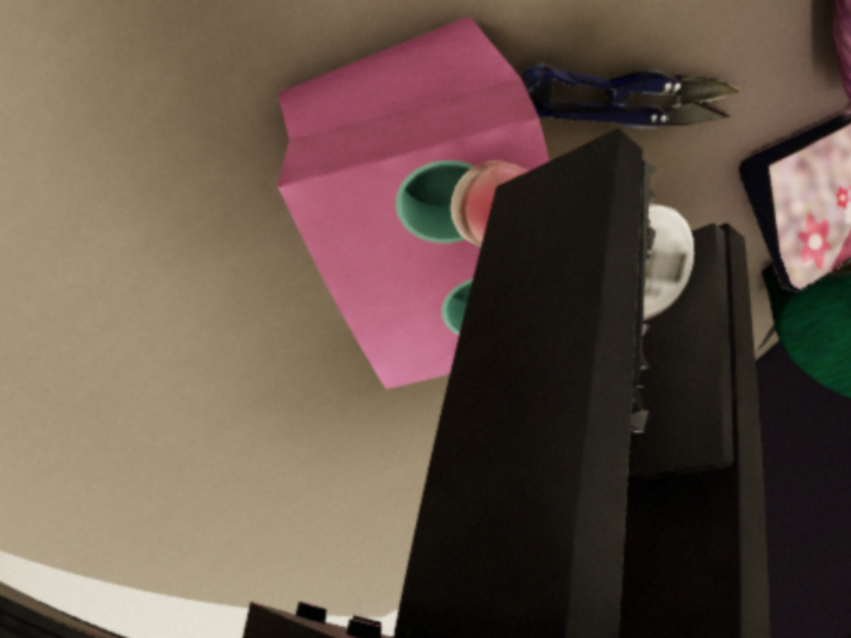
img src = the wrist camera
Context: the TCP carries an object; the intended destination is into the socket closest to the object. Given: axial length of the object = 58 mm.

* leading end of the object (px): (490, 203)
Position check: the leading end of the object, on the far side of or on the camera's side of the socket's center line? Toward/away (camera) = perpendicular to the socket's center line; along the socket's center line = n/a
camera's side
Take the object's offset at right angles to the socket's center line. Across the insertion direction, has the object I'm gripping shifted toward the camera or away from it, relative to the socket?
It has shifted toward the camera.
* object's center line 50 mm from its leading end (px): (623, 255)
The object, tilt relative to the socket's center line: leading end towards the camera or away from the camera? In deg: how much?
away, 16°
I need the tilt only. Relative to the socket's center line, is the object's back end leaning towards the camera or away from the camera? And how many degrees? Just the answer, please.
towards, 16°
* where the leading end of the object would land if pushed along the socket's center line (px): (484, 180)
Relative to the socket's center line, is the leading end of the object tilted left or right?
left
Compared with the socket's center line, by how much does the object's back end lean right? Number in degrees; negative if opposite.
22
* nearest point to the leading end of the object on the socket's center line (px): (450, 227)
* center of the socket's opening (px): (446, 203)
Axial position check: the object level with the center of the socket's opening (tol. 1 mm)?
no
